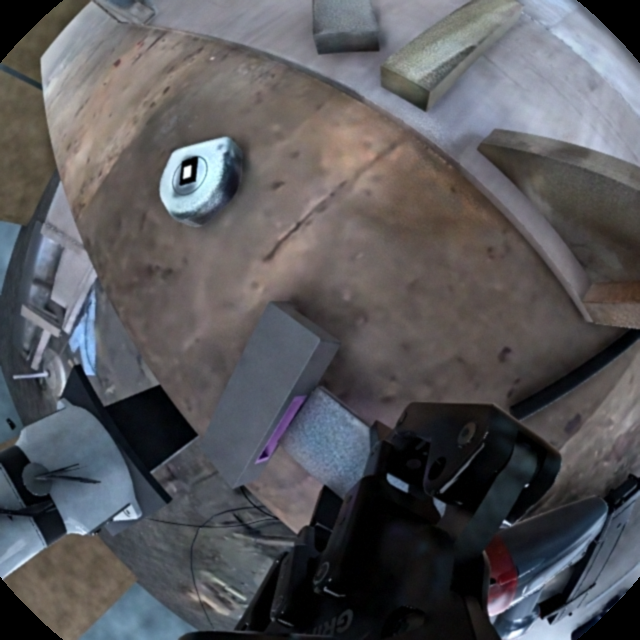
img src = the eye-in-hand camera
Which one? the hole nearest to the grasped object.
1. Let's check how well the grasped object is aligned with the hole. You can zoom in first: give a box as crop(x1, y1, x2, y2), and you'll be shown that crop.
crop(220, 320, 410, 510)
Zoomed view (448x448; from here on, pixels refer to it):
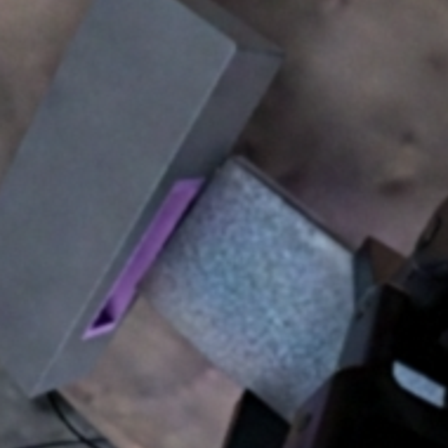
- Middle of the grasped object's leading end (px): (184, 222)
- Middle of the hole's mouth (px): (140, 263)
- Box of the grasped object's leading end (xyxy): [132, 152, 239, 287]
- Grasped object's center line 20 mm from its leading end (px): (239, 271)
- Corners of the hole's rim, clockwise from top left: (171, 192), (197, 188), (114, 321), (88, 330)
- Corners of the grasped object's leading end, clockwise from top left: (224, 152), (239, 153), (149, 283), (132, 287)
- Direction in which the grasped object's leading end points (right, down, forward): [-0.72, -0.49, 0.49]
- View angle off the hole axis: 68°
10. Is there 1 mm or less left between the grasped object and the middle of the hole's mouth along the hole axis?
Yes
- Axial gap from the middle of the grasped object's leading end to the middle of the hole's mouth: 0.2 mm
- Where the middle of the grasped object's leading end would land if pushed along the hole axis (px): (184, 222)
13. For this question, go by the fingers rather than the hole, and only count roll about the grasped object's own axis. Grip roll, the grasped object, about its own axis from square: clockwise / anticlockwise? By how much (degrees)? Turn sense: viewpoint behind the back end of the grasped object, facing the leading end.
0°
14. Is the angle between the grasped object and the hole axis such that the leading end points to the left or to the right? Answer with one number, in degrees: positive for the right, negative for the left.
0
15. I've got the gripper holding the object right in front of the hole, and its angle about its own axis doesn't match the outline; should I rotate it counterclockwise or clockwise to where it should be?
Rotate it 5° counterclockwise.
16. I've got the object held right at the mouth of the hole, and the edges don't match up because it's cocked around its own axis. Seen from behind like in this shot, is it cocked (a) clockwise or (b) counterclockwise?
a
